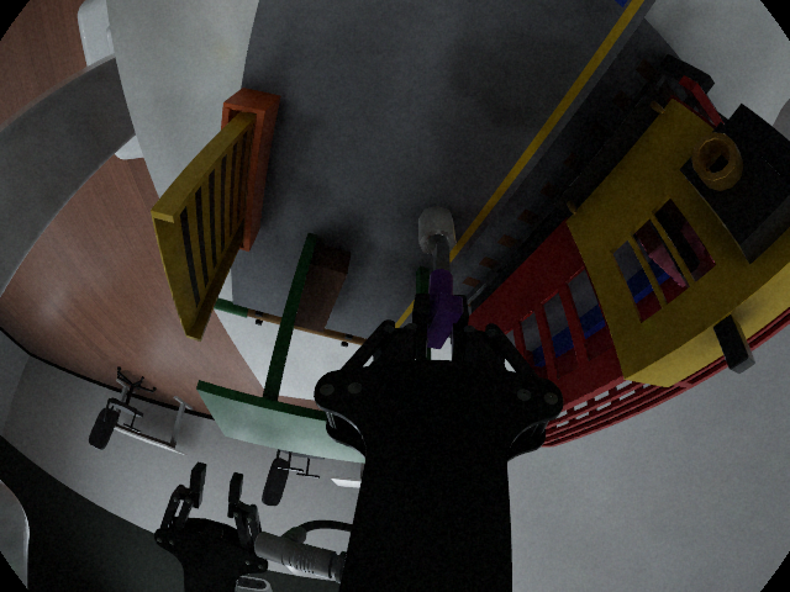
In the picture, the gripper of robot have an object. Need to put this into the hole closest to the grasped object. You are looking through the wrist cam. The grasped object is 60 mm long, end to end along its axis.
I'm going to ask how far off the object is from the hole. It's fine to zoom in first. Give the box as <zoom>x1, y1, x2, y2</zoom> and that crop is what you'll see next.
<zoom>390, 170, 520, 300</zoom>
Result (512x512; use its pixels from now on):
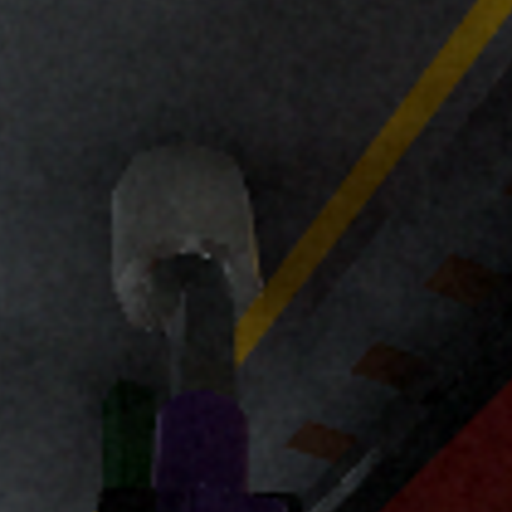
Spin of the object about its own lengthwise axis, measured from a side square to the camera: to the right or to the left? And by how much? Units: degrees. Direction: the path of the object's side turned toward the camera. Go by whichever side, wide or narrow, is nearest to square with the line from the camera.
Unclear from this view: somewhere between 9° left and 23° right. I'd look again from closer, or from another side.
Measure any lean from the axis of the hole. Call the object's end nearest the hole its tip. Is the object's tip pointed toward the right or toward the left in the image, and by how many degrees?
Toward the right, 4°
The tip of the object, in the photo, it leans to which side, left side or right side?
right
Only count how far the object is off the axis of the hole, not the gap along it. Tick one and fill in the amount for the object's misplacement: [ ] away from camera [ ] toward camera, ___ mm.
Toward camera, 5.2 mm
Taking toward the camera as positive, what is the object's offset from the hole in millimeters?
5.2 mm
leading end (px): (203, 300)
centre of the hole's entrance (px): (188, 289)
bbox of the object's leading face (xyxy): [176, 279, 231, 320]
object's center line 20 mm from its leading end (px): (202, 397)
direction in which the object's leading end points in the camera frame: [0.11, -0.79, 0.61]
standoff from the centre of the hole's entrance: 8.1 mm
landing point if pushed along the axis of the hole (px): (200, 264)
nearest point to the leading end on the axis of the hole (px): (190, 325)
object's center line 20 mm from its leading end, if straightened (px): (210, 398)
